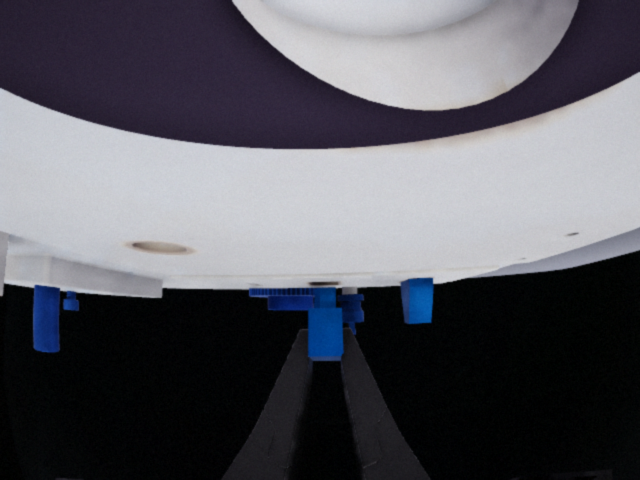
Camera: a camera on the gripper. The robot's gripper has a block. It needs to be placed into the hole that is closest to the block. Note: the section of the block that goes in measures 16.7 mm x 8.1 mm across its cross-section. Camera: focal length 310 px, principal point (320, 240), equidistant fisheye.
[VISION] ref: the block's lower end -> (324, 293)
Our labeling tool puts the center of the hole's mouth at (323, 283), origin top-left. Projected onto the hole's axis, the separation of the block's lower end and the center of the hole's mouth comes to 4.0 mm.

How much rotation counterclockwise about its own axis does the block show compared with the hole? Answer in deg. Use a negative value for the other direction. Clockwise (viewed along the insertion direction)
-4
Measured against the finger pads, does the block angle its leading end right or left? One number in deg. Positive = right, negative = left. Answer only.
0
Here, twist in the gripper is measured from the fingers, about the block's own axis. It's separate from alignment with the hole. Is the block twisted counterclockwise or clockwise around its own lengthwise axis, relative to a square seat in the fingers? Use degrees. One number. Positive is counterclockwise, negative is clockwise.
-3
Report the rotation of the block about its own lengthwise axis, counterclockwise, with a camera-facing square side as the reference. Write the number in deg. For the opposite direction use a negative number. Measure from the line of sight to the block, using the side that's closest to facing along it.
-1
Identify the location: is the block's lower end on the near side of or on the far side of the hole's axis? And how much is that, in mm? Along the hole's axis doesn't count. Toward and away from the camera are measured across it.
Hard to tell from this view: probably between 15.0 mm to the near side and 8.0 mm to the far side. I'd look again from closer, or from another side.
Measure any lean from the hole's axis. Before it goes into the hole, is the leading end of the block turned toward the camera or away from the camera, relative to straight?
away
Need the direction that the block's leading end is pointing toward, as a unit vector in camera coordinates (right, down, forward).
[-0.01, -0.89, 0.45]
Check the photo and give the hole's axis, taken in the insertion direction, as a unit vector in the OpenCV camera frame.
[-0.02, -0.98, 0.21]
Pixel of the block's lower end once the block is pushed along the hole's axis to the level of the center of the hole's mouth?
(324, 283)
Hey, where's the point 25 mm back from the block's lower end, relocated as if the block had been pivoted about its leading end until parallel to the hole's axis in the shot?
(326, 356)
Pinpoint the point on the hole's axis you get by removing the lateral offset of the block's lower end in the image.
(324, 293)
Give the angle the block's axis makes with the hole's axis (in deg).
14°
